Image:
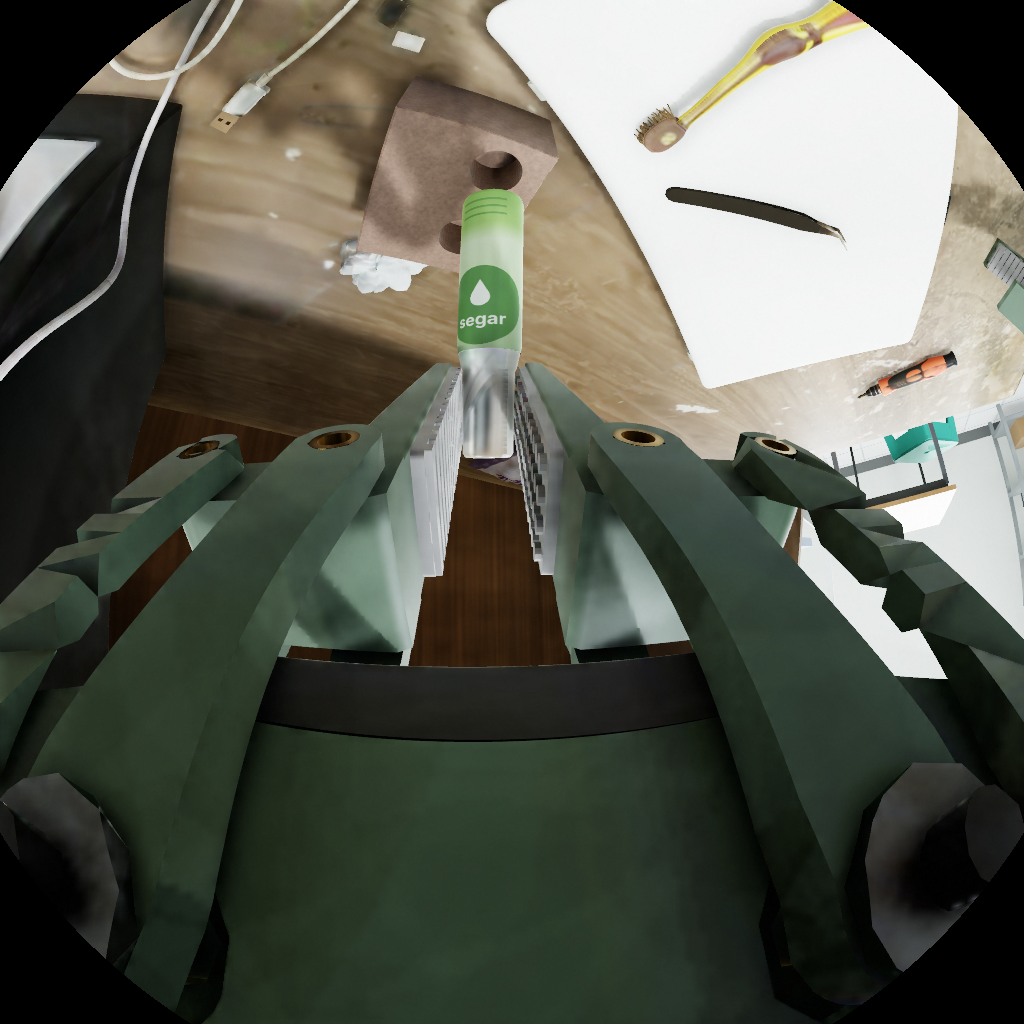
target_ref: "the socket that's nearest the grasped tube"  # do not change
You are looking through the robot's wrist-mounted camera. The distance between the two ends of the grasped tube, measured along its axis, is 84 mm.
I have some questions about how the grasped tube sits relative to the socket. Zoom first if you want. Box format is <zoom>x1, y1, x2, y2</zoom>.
<zoom>330, 30, 670, 370</zoom>
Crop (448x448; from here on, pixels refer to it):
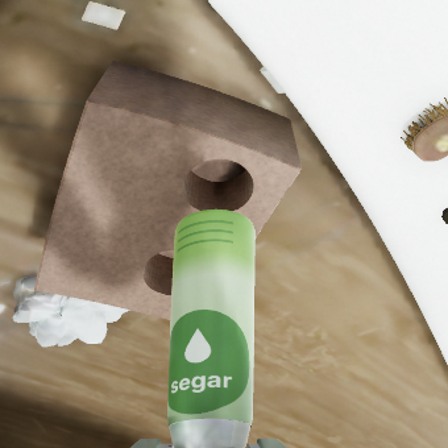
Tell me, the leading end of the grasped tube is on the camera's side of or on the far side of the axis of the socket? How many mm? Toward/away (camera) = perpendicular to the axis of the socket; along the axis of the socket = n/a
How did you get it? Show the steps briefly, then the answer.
Leading end at (214, 226), socket at (218, 187)
Gap along the axis ≈ 38.3 mm
Pushed straight in, it lands at (217, 163)
Its miss has a component of 23.7 px towards the camera
Scale that way ≈ 2.71 px/mm
Offset = 23.7 / 2.71 = 8.7 mm
Answer: Camera's side, 8.7 mm
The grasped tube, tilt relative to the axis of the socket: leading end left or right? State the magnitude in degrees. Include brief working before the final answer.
Leading end at (214, 226)
50 mm back along its center line: (213, 414)
If it were straight, that would be at (210, 365)
The difference has a component of 4.3 px right
At about 4.87 px/mm, that's 4.3 / 4.87 = 0.9 mm
Its rear end leans asin(0.9 / 50) = 1° that way, so its leading end points left
Answer: Left, 1 deg
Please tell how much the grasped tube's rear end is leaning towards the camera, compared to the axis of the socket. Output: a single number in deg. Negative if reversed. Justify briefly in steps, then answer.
If it were straight, the grasped tube would be seen about 32° from end-on
It's seen about 58° from end-on
Its rear end leans 58 - 32 = 26° away from the camera, so its leading end points towards the camera
Answer: -26
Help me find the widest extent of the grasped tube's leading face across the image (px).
78 px
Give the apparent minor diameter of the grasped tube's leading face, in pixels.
38 px
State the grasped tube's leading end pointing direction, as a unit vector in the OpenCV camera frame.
[0.00, -0.98, -0.19]
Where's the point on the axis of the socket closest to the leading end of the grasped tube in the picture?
(215, 253)
